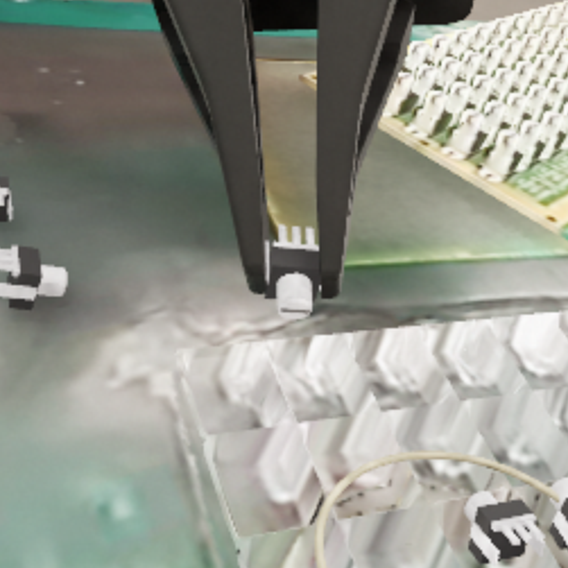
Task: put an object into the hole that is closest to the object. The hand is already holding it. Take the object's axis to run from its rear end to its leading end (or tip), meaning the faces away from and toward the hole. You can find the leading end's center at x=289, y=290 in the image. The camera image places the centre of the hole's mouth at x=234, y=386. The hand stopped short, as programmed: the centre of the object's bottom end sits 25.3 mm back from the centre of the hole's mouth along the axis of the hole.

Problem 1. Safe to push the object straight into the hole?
No. Swing the object's rear end 13° farther from the camera, pivoting on its leading end. Shift the object 6.1 mm left. Then slide it straight in.
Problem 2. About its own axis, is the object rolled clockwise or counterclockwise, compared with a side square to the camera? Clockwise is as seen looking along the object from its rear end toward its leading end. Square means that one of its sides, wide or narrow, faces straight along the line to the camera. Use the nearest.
counterclockwise
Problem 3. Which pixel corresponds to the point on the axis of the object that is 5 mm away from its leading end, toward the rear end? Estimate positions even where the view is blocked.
x=293, y=274
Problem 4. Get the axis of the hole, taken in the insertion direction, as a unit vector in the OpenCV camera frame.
[-0.24, 0.80, 0.55]
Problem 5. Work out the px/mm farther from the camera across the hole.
3.4
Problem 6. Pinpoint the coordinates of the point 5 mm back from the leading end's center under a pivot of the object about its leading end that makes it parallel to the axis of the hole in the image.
x=294, y=270
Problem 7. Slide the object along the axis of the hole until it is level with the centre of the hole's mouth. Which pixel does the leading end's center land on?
x=265, y=387
